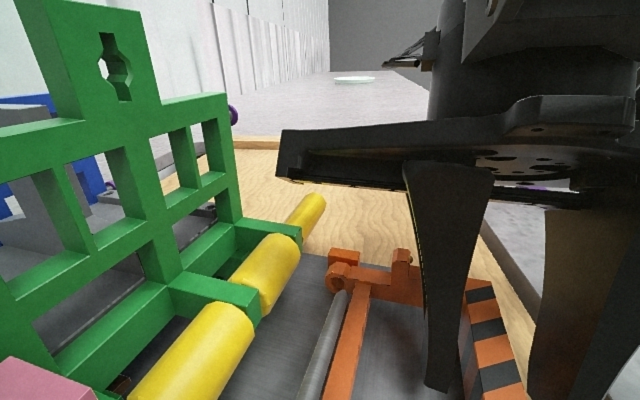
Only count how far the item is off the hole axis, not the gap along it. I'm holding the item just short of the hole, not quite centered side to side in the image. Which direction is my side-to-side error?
Rightward.

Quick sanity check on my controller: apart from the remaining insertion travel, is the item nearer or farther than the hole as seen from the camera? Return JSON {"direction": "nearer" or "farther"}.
{"direction": "nearer"}

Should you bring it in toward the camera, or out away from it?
Out away from it

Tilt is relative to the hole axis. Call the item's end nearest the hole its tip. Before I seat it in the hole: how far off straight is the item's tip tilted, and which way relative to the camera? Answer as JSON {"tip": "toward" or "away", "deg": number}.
{"tip": "away", "deg": 12}

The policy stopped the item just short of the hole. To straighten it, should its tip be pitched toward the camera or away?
Its tip should be pitched toward the camera.

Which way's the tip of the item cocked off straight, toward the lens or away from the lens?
Away
